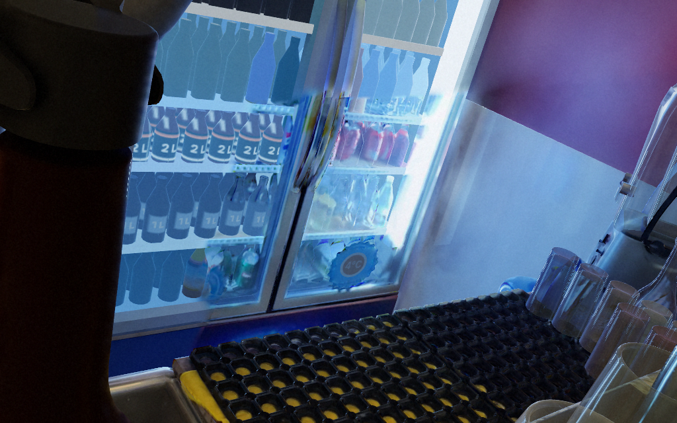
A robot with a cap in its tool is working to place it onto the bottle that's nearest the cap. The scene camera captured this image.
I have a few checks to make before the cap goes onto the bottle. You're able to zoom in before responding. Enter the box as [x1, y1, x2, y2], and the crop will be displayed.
[0, 0, 260, 260]
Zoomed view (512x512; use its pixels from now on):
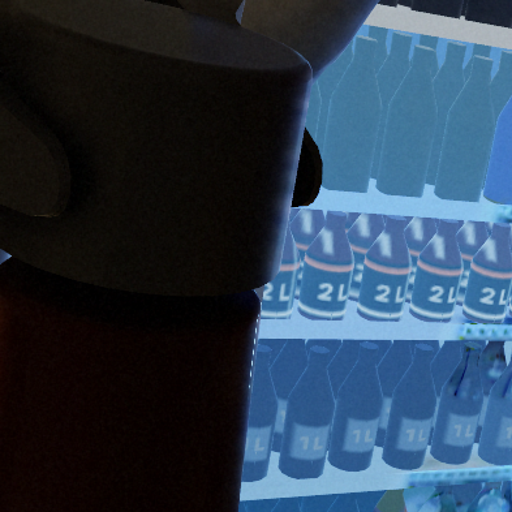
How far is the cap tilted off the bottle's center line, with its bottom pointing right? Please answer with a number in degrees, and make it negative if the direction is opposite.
-1
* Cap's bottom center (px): (138, 241)
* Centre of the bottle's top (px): (134, 283)
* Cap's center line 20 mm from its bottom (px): (160, 65)
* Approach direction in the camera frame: [-0.25, 0.89, 0.38]
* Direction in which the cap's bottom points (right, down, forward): [-0.28, 0.89, 0.37]
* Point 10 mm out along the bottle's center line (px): (142, 199)
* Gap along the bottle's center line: 0.48 cm
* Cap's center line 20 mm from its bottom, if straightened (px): (154, 64)
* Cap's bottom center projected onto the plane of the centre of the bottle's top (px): (134, 281)
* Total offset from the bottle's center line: 0.07 cm
